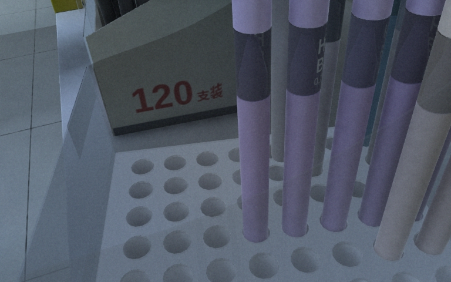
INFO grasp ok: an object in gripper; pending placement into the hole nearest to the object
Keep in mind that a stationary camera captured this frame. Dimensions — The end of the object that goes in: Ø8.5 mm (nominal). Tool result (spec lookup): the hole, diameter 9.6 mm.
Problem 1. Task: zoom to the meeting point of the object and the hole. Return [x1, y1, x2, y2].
[210, 100, 320, 210]
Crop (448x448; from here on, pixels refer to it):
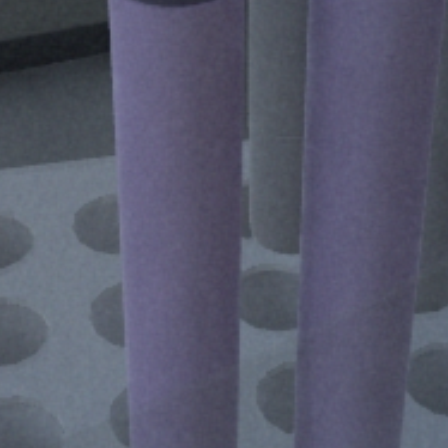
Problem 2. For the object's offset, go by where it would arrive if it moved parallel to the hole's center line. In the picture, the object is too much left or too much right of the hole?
Too much right
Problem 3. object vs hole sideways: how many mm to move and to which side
1 mm, left
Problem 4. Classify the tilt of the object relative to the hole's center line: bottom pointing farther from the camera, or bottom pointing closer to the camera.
closer
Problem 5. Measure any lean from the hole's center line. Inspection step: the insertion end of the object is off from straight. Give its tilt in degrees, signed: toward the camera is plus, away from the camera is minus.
8.8°
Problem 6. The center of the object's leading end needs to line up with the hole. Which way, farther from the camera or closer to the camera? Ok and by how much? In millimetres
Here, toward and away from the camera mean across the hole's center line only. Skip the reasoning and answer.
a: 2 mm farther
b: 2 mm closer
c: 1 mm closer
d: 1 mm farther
c
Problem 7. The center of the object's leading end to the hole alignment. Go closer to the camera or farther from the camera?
closer
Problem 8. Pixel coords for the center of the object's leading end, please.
(294,236)
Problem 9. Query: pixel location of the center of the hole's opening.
(276,296)
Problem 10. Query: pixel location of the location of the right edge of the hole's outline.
(326,298)
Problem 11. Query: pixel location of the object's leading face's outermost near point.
(293,261)
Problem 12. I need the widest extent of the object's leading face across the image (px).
89 px
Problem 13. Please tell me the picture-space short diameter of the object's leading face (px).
48 px
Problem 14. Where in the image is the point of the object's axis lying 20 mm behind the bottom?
(296,48)
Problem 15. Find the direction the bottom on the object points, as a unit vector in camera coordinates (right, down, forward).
[0.06, 0.86, 0.50]
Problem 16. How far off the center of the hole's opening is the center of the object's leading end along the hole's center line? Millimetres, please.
7 mm
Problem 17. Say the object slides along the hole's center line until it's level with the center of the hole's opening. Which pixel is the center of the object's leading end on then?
(291,292)
